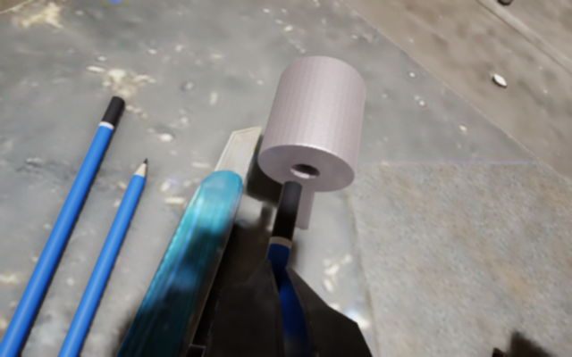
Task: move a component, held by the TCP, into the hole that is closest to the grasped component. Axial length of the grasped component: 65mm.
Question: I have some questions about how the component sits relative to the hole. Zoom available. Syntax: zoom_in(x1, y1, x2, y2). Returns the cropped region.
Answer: zoom_in(210, 150, 360, 300)
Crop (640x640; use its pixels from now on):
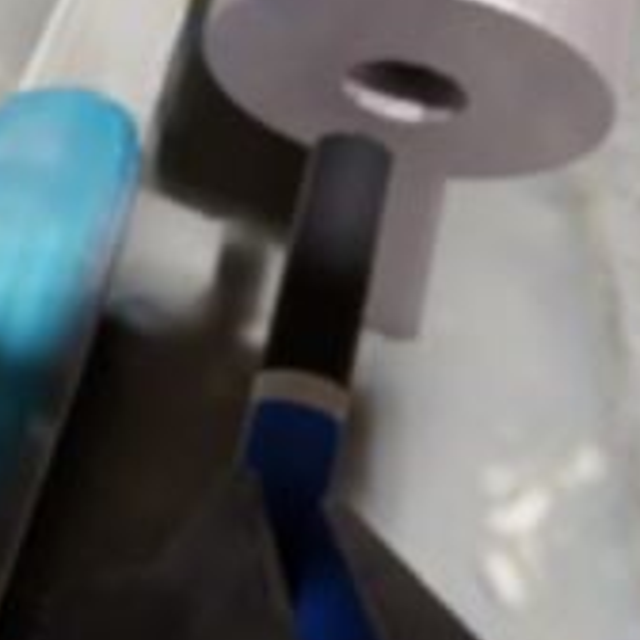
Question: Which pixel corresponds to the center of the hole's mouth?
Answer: [404, 92]
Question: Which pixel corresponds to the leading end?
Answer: [356, 142]
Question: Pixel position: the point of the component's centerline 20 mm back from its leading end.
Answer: [311, 348]
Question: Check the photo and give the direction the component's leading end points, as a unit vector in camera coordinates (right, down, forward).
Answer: [0.20, -0.82, 0.53]
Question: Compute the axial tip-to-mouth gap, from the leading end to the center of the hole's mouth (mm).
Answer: 2.6
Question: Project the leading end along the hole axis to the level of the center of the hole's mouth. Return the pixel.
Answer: [361, 116]
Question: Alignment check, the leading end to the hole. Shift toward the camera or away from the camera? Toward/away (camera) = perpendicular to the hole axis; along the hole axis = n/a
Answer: Toward
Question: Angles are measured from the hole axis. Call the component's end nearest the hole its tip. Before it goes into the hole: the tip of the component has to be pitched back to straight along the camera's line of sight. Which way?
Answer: Toward the lens
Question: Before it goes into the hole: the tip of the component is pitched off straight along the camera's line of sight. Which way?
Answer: Away from the lens
